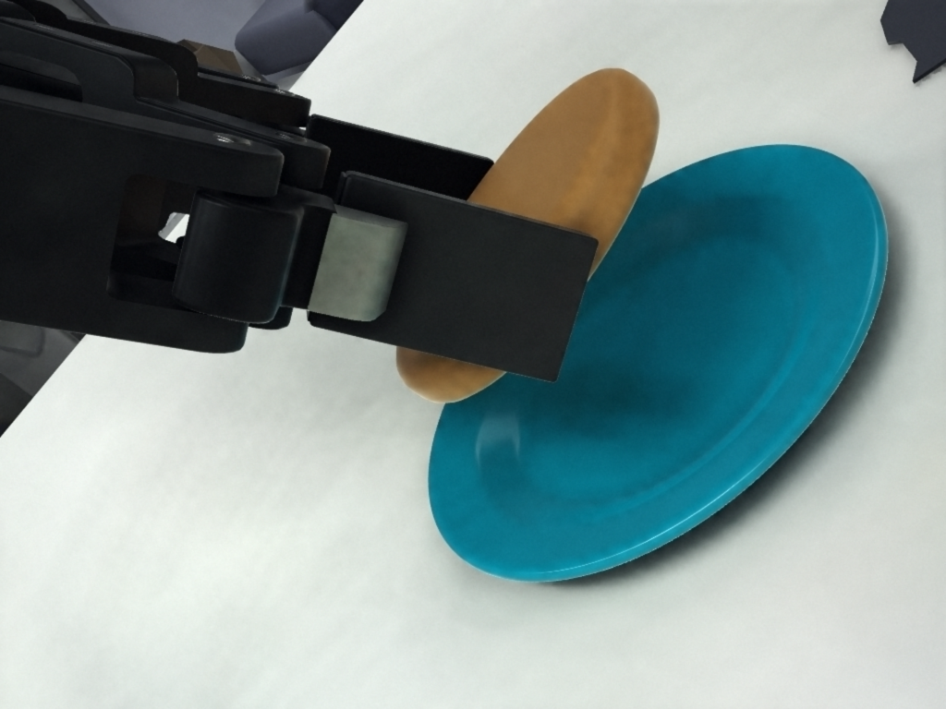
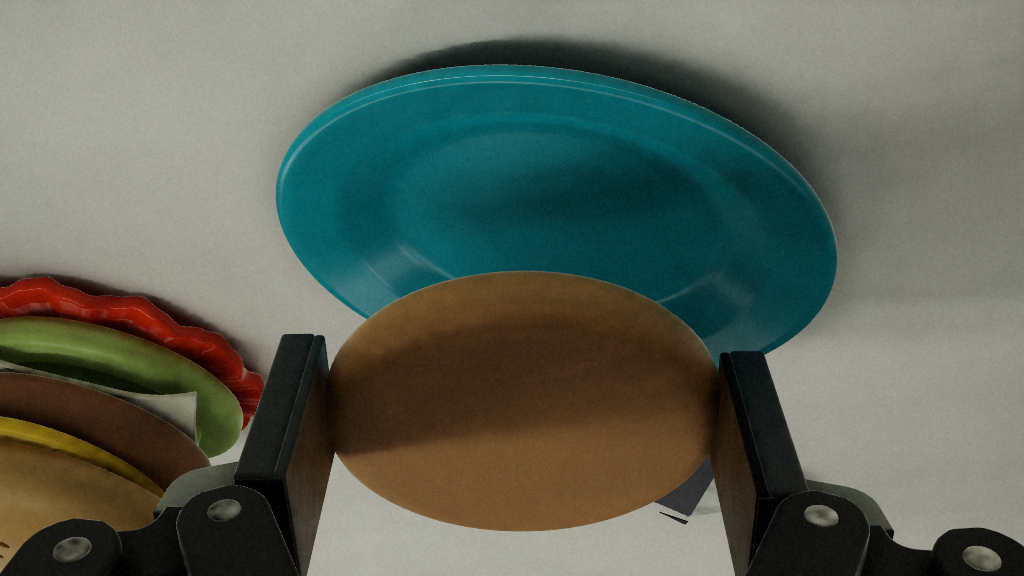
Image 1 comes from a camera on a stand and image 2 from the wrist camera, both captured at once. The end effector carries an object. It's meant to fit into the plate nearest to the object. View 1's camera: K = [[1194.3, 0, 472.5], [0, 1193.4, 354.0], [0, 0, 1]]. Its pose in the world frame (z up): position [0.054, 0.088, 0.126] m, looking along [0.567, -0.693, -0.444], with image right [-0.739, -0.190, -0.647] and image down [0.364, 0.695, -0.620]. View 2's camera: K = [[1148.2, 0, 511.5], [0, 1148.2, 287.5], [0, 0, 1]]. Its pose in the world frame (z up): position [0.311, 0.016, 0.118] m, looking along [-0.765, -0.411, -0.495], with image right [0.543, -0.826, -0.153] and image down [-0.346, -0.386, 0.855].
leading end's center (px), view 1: [543, 250]
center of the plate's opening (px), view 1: [630, 343]
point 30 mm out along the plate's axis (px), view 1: [528, 235]
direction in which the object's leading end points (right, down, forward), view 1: [0.80, 0.53, 0.28]
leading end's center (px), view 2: [522, 390]
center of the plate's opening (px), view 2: [546, 260]
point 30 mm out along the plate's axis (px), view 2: [521, 411]
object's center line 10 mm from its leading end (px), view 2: [523, 440]
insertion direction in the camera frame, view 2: [0.15, -0.86, 0.50]
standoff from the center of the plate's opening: 26.2 mm
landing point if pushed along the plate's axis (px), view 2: [544, 260]
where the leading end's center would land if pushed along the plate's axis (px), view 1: [631, 344]

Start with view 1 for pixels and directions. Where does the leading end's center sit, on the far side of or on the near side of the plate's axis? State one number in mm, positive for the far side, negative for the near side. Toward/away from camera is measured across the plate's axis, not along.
-0.4

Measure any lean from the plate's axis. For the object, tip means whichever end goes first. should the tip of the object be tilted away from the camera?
yes

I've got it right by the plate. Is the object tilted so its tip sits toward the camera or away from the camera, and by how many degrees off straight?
Tip toward the camera, 9°

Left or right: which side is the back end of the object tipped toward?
Left

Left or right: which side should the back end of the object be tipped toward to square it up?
Right
